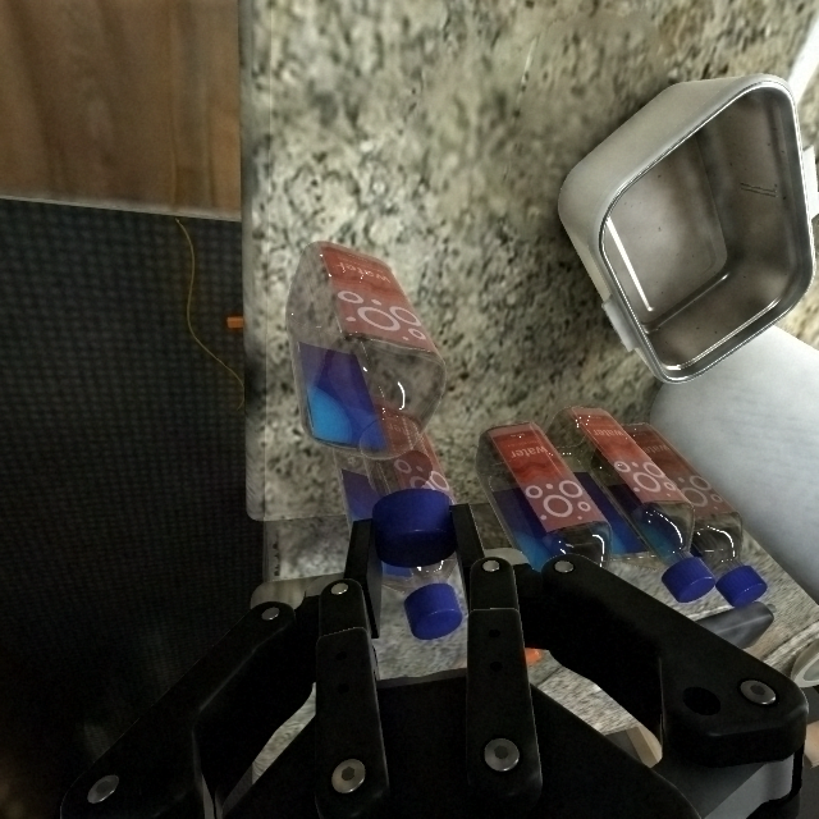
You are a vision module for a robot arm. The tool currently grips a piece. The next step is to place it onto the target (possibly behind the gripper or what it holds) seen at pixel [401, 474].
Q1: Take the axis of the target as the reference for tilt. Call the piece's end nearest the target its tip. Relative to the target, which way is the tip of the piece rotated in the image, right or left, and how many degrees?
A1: Right, 11 degrees

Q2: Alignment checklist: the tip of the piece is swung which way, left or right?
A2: right

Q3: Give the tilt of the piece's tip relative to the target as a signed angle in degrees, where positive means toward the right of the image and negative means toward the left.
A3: +11°

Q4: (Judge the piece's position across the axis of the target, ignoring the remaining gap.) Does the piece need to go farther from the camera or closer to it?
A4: Closer to the camera, by 5.4 mm.

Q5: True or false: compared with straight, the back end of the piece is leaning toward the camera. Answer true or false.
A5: false

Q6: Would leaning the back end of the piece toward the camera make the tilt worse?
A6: No
